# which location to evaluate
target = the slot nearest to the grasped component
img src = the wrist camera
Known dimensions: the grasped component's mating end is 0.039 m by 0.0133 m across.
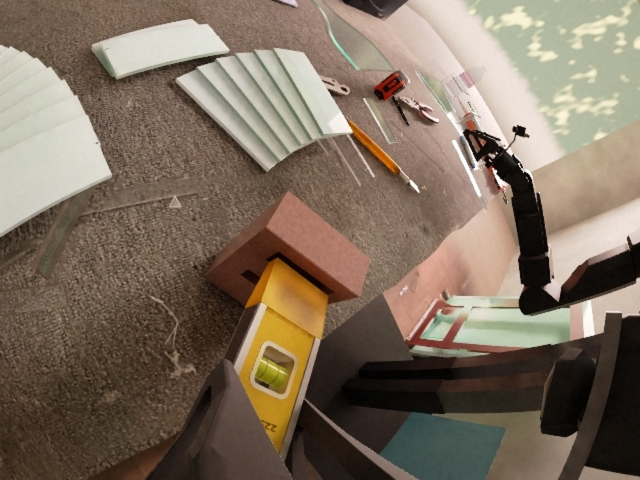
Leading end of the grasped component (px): (299, 279)
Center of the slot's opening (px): (300, 276)
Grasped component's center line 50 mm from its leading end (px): (269, 360)
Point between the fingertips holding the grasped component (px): (257, 387)
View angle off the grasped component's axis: 56 degrees
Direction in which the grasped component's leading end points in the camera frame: [0.25, -0.70, 0.67]
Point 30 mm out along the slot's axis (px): (279, 322)
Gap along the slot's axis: 2.9 mm
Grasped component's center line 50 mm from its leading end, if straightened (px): (263, 361)
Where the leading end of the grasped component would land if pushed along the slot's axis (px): (301, 275)
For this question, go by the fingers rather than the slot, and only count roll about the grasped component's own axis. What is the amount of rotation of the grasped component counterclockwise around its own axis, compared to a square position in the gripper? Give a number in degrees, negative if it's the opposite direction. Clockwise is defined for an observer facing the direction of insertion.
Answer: 0
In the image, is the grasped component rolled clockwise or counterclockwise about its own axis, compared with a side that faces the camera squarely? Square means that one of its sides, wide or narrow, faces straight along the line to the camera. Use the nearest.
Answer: Clockwise
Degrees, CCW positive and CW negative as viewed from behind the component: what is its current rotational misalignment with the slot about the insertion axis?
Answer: -3°
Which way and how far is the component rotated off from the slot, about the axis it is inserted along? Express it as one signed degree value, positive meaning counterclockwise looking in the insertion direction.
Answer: -3°
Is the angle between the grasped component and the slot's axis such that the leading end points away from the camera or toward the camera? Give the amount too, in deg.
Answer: Away, 7 degrees
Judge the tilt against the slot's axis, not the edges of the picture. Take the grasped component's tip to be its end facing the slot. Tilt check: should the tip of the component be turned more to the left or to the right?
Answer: right
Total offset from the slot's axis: 1.7 mm
